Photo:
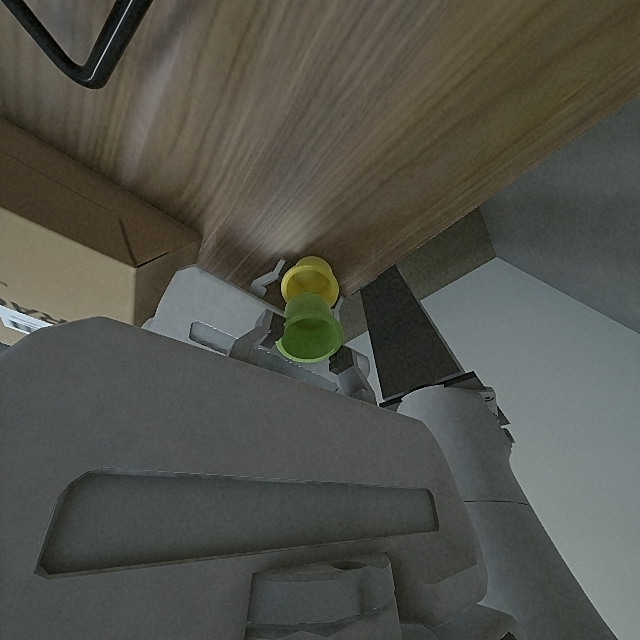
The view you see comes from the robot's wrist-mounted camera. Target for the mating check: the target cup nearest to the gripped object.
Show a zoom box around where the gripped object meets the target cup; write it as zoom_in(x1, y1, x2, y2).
zoom_in(240, 240, 370, 370)
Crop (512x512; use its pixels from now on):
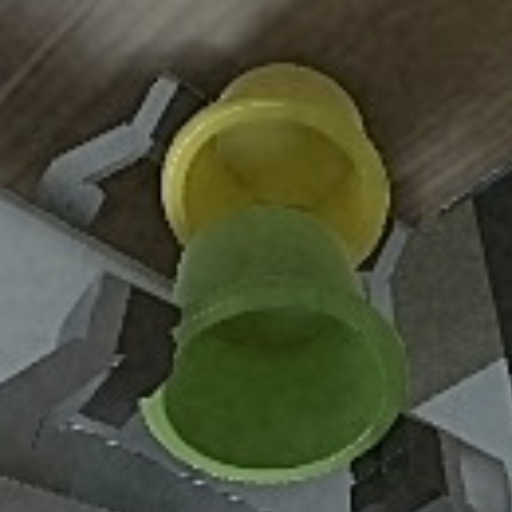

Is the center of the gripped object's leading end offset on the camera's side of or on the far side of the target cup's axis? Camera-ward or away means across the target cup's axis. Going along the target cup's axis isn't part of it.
far side

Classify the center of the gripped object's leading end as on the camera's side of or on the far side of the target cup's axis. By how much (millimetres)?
7 mm to the far side

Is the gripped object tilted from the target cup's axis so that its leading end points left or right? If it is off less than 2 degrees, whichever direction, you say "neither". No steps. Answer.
left

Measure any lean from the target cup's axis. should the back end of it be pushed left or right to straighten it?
left

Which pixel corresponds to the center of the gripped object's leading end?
[266, 281]

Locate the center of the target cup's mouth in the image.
[274, 205]

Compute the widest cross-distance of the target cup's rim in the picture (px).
186

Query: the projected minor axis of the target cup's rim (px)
158

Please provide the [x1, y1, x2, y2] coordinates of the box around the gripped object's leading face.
[176, 204, 352, 348]

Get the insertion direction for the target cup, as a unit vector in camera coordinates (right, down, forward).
[0.05, -0.63, 0.78]

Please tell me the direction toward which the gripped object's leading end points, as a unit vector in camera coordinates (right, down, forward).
[-0.10, -0.61, 0.78]

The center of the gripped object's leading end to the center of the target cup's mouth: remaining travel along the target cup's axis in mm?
21 mm

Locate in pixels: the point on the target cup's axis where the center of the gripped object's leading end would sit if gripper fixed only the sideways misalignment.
[264, 254]

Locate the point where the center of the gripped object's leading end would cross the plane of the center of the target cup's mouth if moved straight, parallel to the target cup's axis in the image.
[275, 230]

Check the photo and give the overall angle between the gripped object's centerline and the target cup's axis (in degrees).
9
